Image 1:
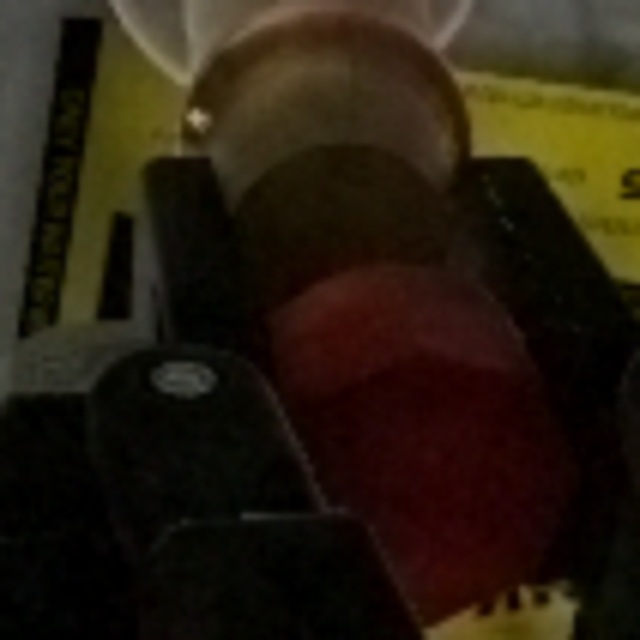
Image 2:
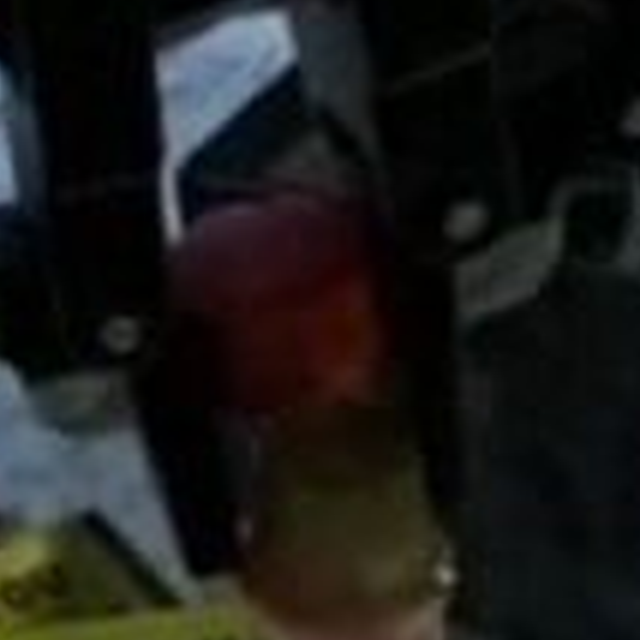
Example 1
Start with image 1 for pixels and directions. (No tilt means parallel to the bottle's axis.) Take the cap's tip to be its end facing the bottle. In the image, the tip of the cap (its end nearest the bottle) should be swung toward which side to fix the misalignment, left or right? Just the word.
right
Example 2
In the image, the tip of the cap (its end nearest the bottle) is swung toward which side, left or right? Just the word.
left
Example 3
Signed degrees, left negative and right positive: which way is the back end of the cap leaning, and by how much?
+6.9°
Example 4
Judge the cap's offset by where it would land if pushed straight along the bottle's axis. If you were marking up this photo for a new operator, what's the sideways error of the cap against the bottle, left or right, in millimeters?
Right, 1.7 mm
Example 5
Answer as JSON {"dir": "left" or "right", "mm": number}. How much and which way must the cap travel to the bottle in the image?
{"dir": "left", "mm": 1.7}
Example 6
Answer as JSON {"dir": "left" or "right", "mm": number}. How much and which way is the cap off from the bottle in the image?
{"dir": "right", "mm": 1.7}
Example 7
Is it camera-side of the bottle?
No.
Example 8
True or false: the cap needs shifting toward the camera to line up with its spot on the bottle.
True
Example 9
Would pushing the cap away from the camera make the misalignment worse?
Yes
